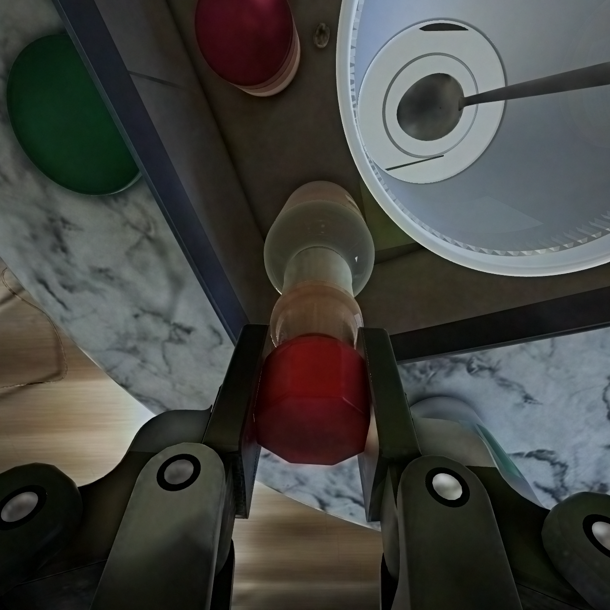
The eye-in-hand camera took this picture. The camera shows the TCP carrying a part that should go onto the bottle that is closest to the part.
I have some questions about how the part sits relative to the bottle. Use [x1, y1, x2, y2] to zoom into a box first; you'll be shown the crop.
[250, 300, 420, 470]
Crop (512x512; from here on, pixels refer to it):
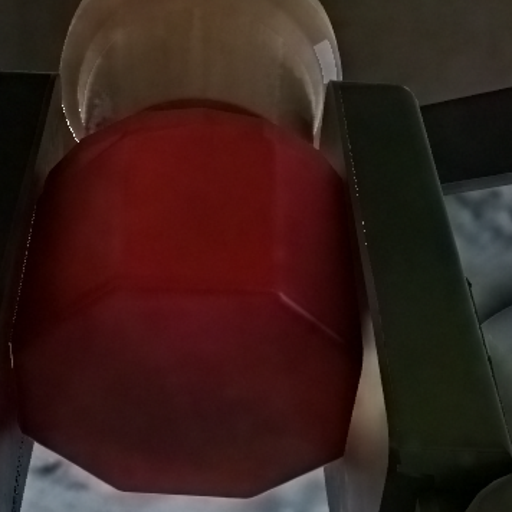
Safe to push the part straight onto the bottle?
No. Swing the part's tail end 13 degrees closer to the camera, pivoting on its leading end. Then guide it straight on.
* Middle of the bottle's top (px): [195, 198]
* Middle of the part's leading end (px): [196, 226]
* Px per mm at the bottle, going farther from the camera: 10.8
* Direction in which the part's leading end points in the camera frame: [0.05, -0.61, 0.79]
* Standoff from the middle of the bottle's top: 4 mm
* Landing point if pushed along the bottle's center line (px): [197, 198]
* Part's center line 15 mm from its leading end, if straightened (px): [191, 365]
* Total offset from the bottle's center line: 0 mm
